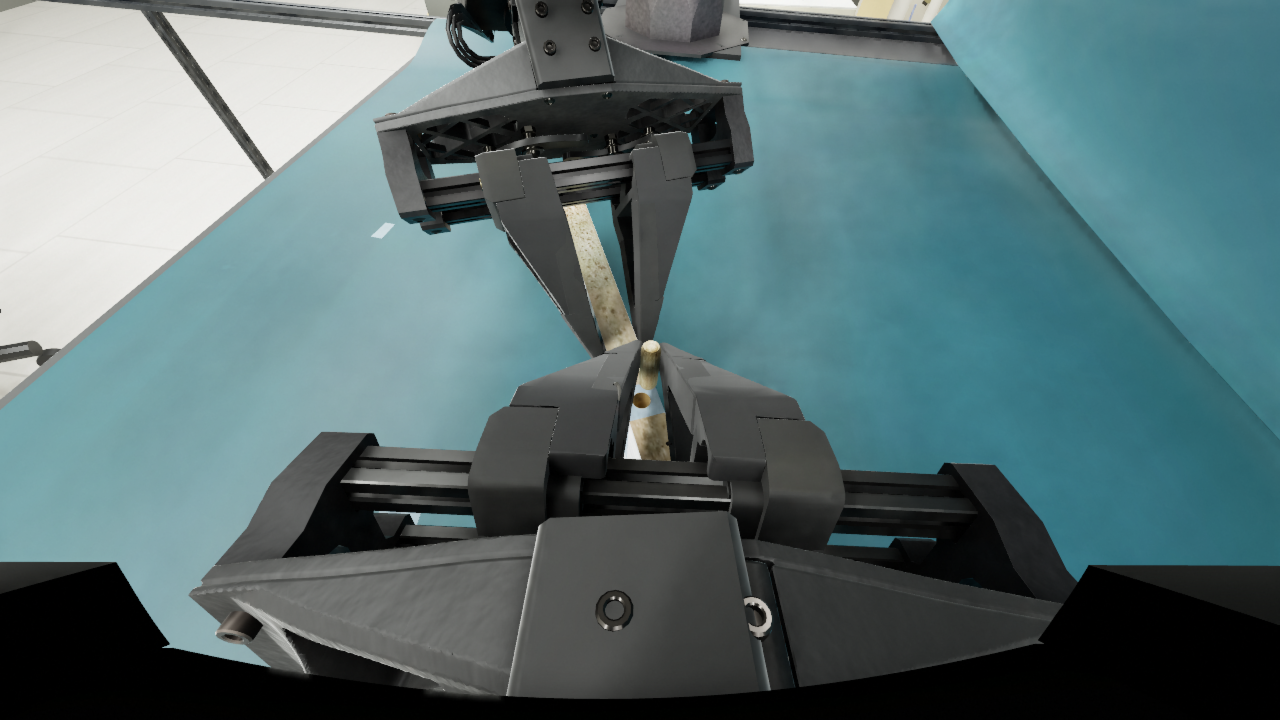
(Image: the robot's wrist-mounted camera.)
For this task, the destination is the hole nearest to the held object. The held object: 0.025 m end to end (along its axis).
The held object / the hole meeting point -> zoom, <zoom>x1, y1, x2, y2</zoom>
<zoom>610, 320, 710, 420</zoom>
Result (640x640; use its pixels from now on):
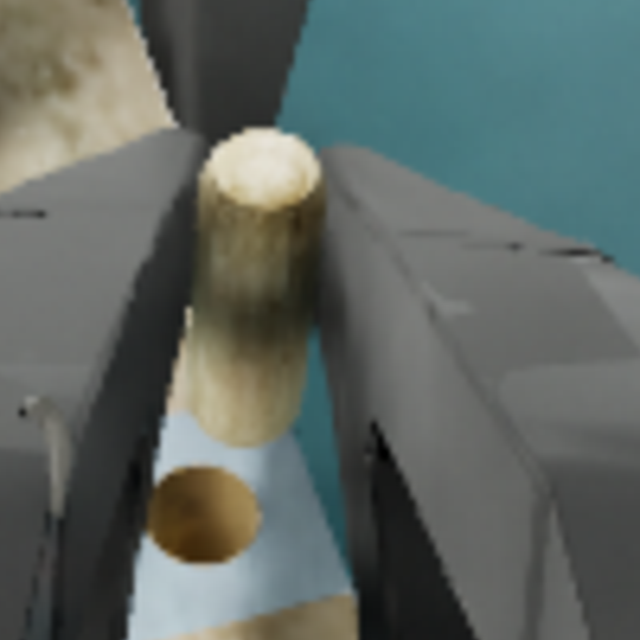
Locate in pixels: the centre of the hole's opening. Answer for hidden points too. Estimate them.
[201, 514]
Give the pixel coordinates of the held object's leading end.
[241, 410]
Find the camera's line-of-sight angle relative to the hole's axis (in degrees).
31
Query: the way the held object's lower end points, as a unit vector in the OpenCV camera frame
[-0.04, 0.64, 0.77]
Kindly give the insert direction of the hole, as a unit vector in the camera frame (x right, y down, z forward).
[-0.04, 0.59, 0.81]
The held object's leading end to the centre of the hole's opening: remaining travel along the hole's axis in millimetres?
5.6 mm
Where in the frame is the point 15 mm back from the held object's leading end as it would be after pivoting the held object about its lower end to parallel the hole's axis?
[254, 283]
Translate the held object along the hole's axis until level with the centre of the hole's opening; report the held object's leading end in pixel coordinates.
[237, 454]
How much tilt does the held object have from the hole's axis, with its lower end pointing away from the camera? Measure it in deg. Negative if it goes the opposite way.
-4
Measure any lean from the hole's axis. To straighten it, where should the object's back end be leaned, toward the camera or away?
It should be leaned toward the camera.
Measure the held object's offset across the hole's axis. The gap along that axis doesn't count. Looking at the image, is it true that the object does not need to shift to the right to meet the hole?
Yes
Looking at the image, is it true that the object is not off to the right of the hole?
No
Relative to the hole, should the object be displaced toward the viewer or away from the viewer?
Toward the viewer
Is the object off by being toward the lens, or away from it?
Away from the lens, 5.1 mm.
